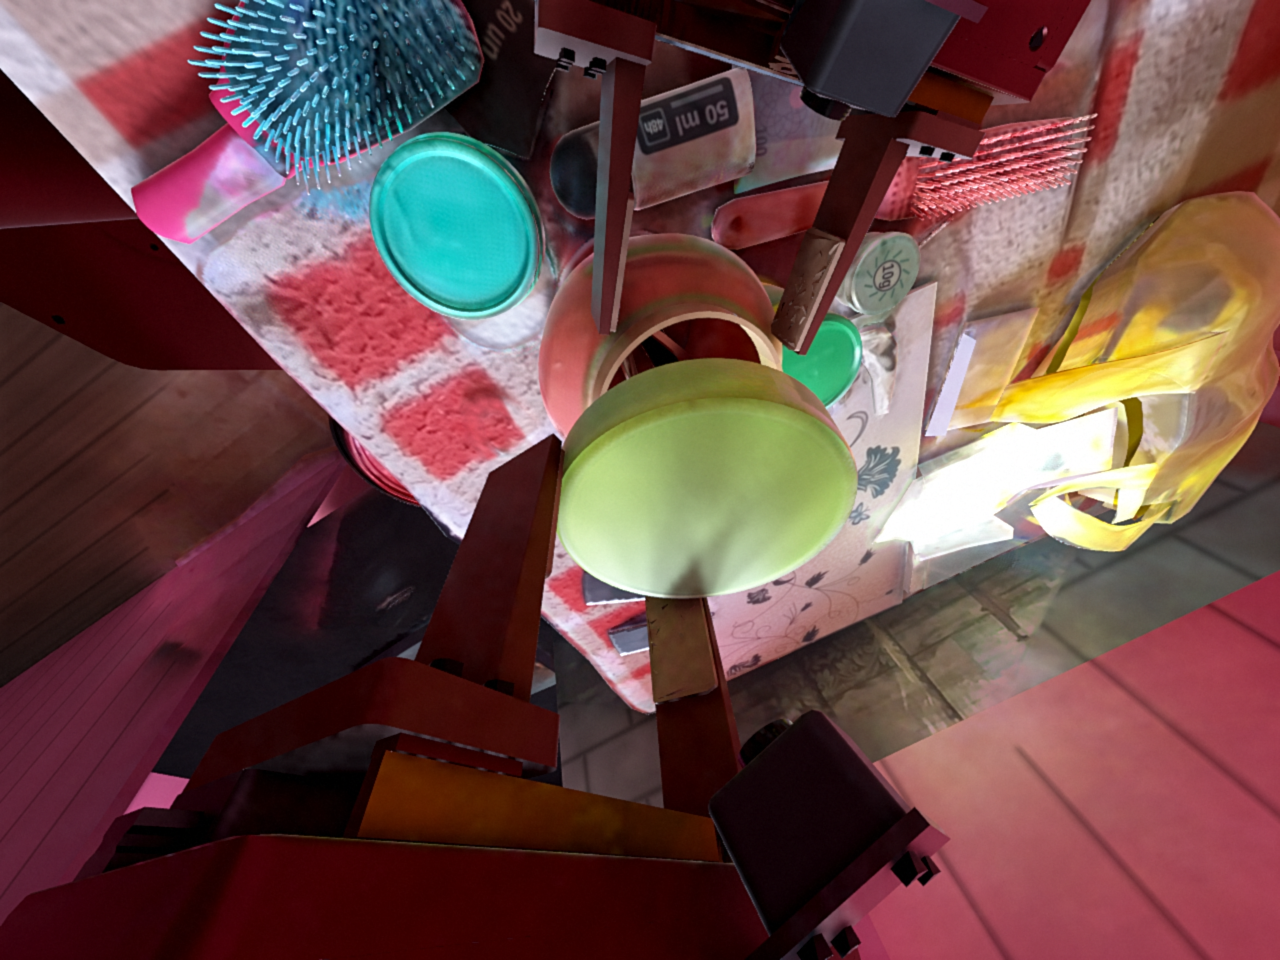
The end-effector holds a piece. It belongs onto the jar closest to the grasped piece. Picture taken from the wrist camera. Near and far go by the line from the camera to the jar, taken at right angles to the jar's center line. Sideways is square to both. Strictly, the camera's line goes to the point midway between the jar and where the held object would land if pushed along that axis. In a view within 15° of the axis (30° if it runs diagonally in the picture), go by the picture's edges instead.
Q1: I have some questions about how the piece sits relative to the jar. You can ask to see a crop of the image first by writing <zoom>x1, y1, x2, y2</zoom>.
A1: <zoom>510, 240, 980, 710</zoom>
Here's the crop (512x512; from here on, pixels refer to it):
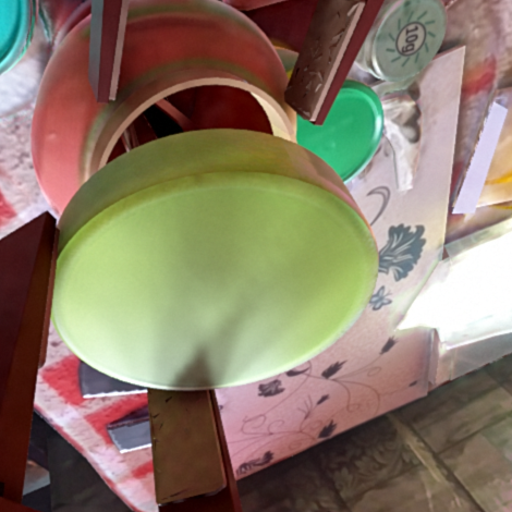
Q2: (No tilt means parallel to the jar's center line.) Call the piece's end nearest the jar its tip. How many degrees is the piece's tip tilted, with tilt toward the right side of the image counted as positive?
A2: 14°
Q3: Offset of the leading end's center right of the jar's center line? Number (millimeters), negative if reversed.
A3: -13.0
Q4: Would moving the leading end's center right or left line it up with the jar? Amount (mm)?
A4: right, 13.0 mm
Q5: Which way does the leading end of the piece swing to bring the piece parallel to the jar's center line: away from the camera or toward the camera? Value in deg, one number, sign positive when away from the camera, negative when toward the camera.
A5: 1
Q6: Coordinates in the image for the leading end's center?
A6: (202, 265)
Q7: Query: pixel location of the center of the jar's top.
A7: (199, 189)
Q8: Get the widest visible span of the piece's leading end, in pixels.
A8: 307 px
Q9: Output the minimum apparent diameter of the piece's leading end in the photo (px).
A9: 217 px
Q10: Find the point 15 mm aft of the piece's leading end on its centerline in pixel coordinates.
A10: (209, 306)
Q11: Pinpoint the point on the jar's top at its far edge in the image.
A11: (242, 255)
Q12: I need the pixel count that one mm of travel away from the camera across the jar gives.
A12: 2.3
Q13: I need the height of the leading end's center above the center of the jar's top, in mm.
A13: 44.7 mm
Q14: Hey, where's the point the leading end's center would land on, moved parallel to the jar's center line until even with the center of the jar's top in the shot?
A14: (160, 195)
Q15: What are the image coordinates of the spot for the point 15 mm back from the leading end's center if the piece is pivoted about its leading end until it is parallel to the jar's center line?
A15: (221, 298)
